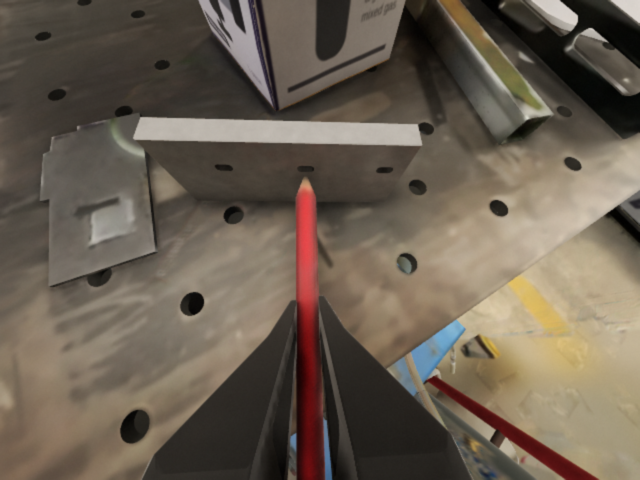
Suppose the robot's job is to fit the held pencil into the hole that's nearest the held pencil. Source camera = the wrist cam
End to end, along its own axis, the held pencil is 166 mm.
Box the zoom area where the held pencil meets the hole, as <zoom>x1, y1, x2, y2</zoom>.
<zoom>260, 150, 360, 250</zoom>
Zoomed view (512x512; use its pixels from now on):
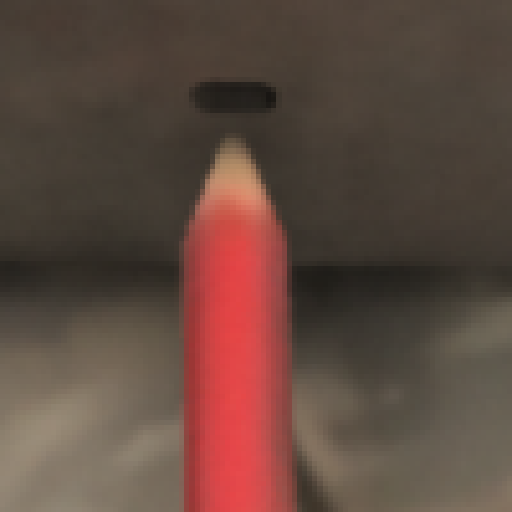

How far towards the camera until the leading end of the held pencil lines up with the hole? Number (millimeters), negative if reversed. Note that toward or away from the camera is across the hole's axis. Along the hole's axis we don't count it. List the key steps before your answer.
Leading end at (233,140), hole at (233,97)
Gap along the axis ≈ 3.0 mm
Pushed straight in, it lands at (233,120)
Its miss has a component of 23.1 px farther from the camera
Scale that way ≈ 5.01 px/mm
Offset = 23.1 / 5.01 = 4.6 mm
Final answer: +4.6

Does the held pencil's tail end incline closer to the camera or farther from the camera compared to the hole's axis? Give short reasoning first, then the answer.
Leading end at (233,140)
30 mm back along its center line: (237,356)
If it were straight, that would be at (231,352)
The difference has a component of 4.1 px farther from the camera
At about 3.53 px/mm, that's 4.1 / 3.53 = 1.2 mm
Its tail end leans asin(1.2 / 30) = 2° that way, so its leading end points closer to the camera
Final answer: Farther
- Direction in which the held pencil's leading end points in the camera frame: [-0.04, -0.96, 0.29]
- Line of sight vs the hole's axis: 52°
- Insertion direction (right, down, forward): [-0.01, -0.94, 0.33]
